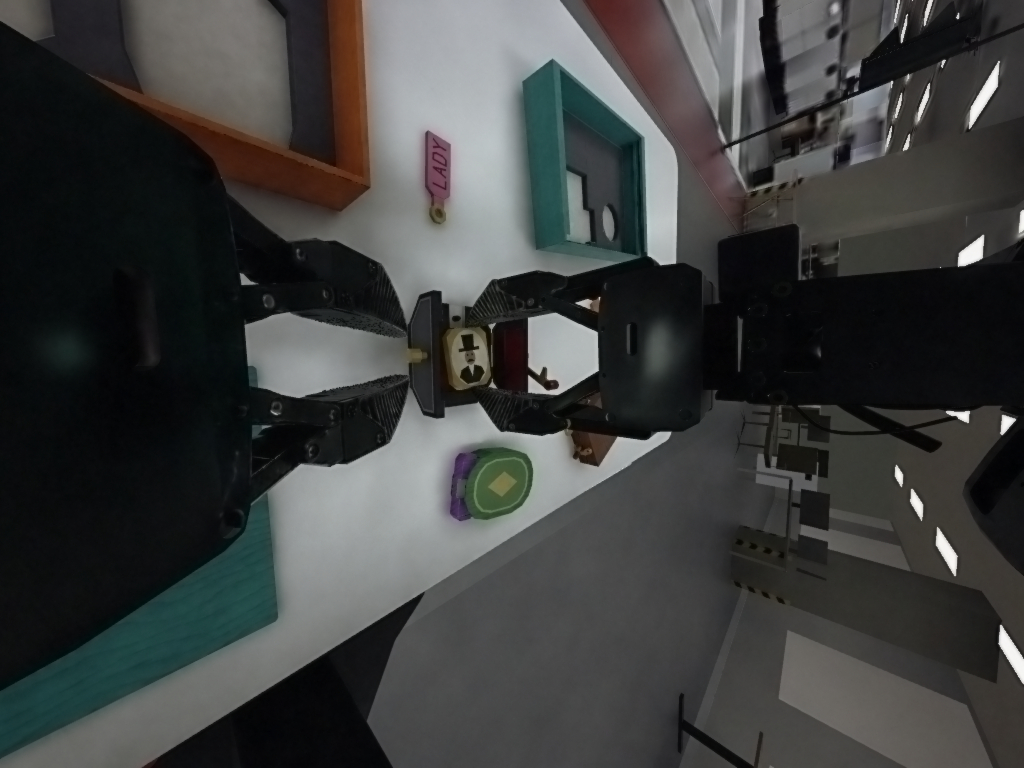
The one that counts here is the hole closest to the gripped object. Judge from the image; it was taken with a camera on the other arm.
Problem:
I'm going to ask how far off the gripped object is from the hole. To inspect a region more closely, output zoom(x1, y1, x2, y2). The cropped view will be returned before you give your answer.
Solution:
zoom(420, 300, 530, 410)
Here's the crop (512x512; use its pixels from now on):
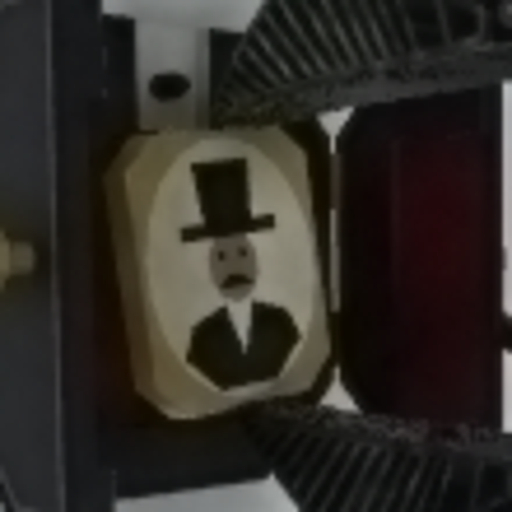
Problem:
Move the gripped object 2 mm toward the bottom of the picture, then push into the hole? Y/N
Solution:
No. Tilt the gripped object's tail end 4 degrees away from the viewer, pivoting on its leading end. Roll it 8 degrees clockwise, as seen from its tail end. Then make that move, and push it straight in.
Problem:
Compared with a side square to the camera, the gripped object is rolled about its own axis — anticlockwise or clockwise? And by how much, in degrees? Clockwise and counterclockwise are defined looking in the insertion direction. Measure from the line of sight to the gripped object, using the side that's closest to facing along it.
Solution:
Anticlockwise, 6 degrees
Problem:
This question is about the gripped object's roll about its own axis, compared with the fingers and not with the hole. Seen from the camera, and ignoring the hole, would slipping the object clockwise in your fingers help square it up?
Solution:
Yes
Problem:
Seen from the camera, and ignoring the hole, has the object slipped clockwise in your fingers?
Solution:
No
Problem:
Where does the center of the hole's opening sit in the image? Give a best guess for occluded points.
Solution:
[180, 282]
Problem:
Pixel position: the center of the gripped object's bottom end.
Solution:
[211, 268]
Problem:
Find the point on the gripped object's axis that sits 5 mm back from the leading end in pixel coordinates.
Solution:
[227, 268]
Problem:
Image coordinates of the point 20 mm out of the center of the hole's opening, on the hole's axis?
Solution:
[253, 282]
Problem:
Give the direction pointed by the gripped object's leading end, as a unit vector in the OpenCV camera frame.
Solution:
[-0.67, -0.03, 0.74]
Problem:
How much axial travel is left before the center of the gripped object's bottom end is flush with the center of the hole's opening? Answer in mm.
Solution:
8 mm
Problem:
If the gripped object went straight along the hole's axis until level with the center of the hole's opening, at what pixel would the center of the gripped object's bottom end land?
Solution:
[182, 269]
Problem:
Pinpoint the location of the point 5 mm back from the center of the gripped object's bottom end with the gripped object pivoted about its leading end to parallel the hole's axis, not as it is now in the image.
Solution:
[229, 268]
